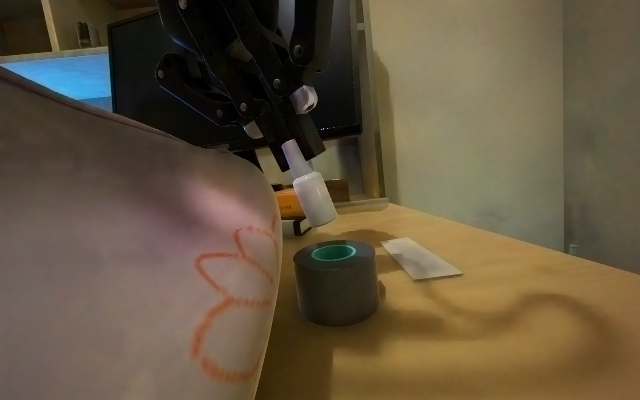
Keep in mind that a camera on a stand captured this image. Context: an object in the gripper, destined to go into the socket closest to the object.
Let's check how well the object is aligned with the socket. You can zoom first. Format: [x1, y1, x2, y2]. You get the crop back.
[250, 110, 430, 290]
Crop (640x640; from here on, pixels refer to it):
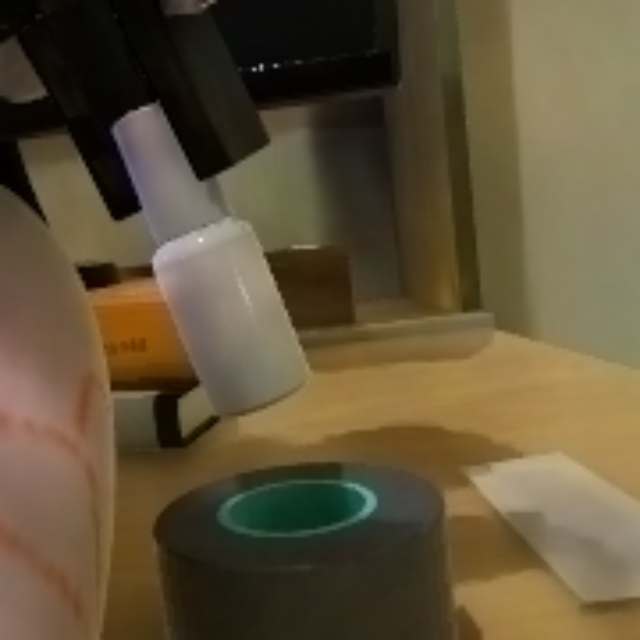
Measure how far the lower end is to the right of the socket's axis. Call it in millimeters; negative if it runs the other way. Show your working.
Lower end at (264, 397), socket at (296, 505)
Gap along the axis ≈ 20.2 mm
Pushed straight in, it lands at (275, 501)
Its miss has a component of 20.2 px left
Scale that way ≈ 5.3 px/mm
Offset = 20.2 / 5.3 = 3.8 mm
=> -3.8
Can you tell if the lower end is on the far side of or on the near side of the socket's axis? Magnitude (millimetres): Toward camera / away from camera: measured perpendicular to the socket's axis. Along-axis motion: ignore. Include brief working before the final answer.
Lower end at (264, 397), socket at (296, 505)
Gap along the axis ≈ 20.2 mm
Pushed straight in, it lands at (275, 501)
Its miss has a component of 6.5 px to the far side
Scale that way ≈ 1.79 px/mm
Offset = 6.5 / 1.79 = 3.6 mm
=> Far side, 3.6 mm
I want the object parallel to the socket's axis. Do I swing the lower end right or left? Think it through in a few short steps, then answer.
Lower end at (264, 397)
50 mm back along its center line: (161, 147)
If it were straight, that would be at (233, 129)
The difference has a component of 73.3 px left
At about 5.49 px/mm, that's 73.3 / 5.49 = 13.4 mm
Its back end leans asin(13.4 / 50) = 16° that way, so its lower end points right
=> Left
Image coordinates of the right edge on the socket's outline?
(365, 498)
